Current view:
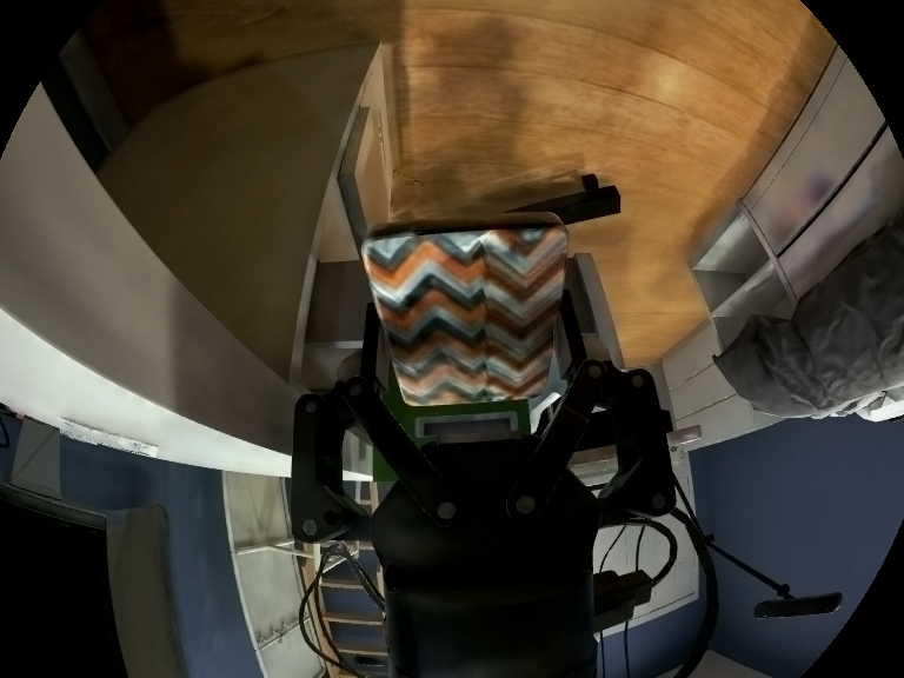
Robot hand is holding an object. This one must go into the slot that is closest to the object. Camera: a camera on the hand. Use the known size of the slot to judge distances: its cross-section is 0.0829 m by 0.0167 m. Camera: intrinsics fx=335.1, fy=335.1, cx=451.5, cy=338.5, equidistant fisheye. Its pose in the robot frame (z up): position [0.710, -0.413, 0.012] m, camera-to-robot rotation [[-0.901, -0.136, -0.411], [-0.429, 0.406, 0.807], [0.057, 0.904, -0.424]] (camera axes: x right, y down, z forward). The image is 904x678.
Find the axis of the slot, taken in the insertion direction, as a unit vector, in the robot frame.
[-0.50, 0.87, 0.00]
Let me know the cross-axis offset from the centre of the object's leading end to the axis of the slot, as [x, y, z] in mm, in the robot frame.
[7.2, 4.2, -0.8]
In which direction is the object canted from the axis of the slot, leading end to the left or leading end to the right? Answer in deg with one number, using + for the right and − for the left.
1
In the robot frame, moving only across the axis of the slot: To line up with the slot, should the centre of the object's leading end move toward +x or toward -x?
+x
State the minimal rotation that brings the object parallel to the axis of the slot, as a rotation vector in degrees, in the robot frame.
[-19, -11, 1]
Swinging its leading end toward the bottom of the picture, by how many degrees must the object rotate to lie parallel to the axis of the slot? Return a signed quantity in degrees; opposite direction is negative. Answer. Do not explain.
-22
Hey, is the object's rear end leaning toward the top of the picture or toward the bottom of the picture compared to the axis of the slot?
Up
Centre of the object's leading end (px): (474, 394)
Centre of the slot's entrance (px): (466, 424)
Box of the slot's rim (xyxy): [419, 411, 514, 436]
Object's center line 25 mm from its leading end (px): (472, 365)
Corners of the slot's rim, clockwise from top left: (419, 418), (512, 411), (514, 430), (419, 436)
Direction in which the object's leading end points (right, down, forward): [0.08, 0.73, 0.68]
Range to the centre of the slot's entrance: 29.5 cm
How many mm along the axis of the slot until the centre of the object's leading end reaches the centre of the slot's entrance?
Hard to tell when looking along the axis: about 83 to 114 mm. A look from the side would settle it.
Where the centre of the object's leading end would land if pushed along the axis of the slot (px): (475, 424)
